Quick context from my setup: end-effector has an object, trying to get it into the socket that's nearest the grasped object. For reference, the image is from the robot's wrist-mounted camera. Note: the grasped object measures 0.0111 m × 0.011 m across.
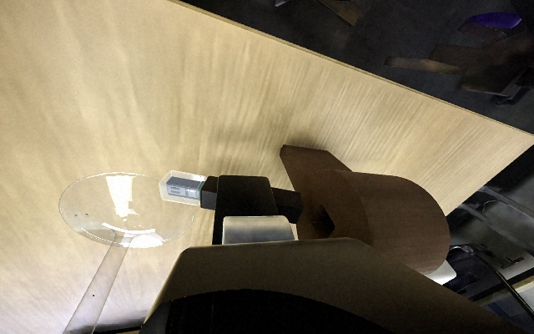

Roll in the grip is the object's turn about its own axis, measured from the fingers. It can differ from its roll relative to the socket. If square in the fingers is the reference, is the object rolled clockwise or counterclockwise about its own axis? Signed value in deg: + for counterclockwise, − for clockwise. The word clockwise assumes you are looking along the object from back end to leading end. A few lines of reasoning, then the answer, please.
Across its leading end, its midline runs from (296,216) to (302,199)
Square in the fingers, that would run from (295,215) to (303,200)
So it's rolled about 2° counterclockwise
Answer: 2

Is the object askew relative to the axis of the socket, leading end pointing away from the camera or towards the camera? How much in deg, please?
towards, 12 degrees

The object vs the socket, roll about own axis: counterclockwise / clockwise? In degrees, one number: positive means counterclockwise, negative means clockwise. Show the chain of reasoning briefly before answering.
Across its leading end, its midline runs from (296,216) to (302,199)
Matched to the socket, that would run from (296,216) to (302,199)
So it's rolled about 0°
Answer: 0

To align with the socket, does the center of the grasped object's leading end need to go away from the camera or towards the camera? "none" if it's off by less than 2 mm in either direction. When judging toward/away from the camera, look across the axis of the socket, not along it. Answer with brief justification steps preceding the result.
Leading end at (299,208), socket at (321,223)
Gap along the axis ≈ 5.2 mm
Pushed straight in, it lands at (308,208)
Its miss has a component of 11.8 px away from the camera
Scale that way ≈ 1.31 px/mm
Offset = 11.8 / 1.31 = 9.0 mm
Answer: towards

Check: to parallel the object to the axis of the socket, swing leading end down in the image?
no

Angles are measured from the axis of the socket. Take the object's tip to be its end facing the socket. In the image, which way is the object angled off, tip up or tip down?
Tip down
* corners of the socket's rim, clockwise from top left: (321,203), (336,226), (322,245), (310,221)
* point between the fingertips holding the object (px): (242,194)
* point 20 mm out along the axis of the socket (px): (277,224)
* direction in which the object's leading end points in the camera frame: [0.98, 0.19, 0.07]
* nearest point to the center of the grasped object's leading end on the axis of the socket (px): (311,223)
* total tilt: 15 degrees
